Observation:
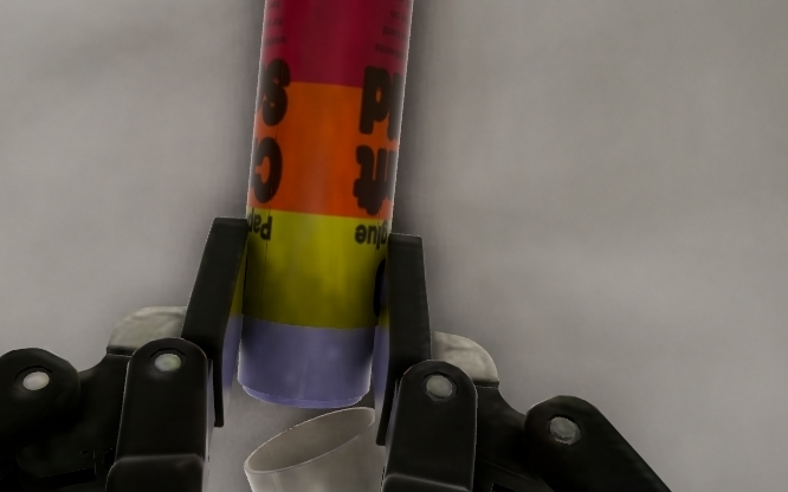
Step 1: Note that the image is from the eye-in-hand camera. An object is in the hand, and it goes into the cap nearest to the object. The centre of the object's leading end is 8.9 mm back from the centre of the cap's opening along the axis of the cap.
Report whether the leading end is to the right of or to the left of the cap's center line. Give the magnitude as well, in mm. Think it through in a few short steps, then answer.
Leading end at (302, 393), cap at (310, 438)
Gap along the axis ≈ 8.9 mm
Pushed straight in, it lands at (318, 433)
Its miss has a component of 8.6 px right
Scale that way ≈ 4.97 px/mm
Offset = 8.6 / 4.97 = 1.7 mm
Answer: right, 1.7 mm
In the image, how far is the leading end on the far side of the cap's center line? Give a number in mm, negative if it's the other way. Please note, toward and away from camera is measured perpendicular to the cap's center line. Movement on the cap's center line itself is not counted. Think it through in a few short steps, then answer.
Leading end at (302, 393), cap at (310, 438)
Gap along the axis ≈ 8.9 mm
Pushed straight in, it lands at (318, 433)
Its miss has a component of 1.9 px to the far side
Scale that way ≈ 1.34 px/mm
Offset = 1.9 / 1.34 = 1.4 mm
Answer: 1.4
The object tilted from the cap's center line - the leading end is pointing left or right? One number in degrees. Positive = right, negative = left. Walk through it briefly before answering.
Leading end at (302, 393)
50 mm back along its center line: (325, 147)
If it were straight, that would be at (213, 162)
The difference has a component of 109.3 px right
At about 4.99 px/mm, that's 109.3 / 4.99 = 21.9 mm
Its tail end leans asin(21.9 / 50) = 26° that way, so its leading end points left
Answer: -26
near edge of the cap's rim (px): (317, 457)
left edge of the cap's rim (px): (247, 464)
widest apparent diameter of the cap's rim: 136 px
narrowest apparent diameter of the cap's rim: 37 px
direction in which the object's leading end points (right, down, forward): [-0.09, 0.99, 0.04]
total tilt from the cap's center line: 26 deg
